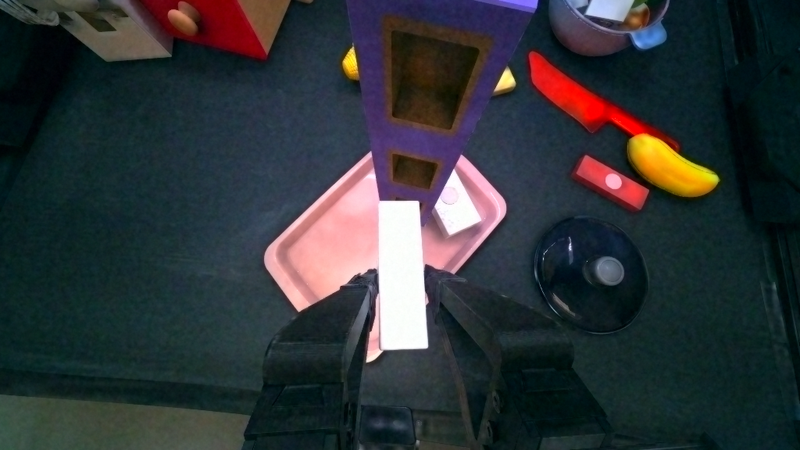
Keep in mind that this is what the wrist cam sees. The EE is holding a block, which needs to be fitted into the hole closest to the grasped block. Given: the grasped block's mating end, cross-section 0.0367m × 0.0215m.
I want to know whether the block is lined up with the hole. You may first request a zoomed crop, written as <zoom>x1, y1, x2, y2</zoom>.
<zoom>260, 110, 520, 370</zoom>
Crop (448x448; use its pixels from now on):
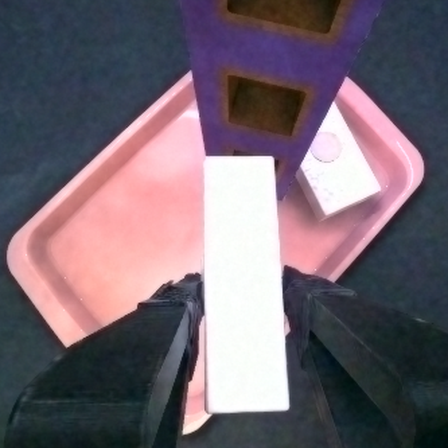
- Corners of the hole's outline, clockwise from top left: x=227, y=74, x=307, y=92, x=290, y=136, x=228, y=122
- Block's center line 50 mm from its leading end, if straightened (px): x=199, y=328

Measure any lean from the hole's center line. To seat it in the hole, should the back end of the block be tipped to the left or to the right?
left

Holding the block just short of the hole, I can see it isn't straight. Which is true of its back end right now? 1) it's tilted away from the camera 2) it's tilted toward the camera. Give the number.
2

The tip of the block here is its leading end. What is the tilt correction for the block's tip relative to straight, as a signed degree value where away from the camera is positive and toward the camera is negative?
-9°
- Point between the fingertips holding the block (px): x=239, y=280
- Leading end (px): x=236, y=178
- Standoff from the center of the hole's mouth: 26 mm
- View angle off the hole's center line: 67°

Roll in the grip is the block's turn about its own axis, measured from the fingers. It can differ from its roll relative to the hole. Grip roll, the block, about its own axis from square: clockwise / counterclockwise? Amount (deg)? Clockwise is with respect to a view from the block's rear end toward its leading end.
Counterclockwise, 1°

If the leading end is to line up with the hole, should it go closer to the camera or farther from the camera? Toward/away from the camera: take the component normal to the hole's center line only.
Closer

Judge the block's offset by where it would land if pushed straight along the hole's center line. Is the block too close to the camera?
No.
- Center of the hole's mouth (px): x=262, y=109
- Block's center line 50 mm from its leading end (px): x=241, y=332
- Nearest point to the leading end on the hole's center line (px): x=245, y=179
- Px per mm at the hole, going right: 2.9
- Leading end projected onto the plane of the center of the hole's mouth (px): x=253, y=109
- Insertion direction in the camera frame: [0.23, -0.95, 0.21]
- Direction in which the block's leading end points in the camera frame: [-0.03, -0.94, 0.35]
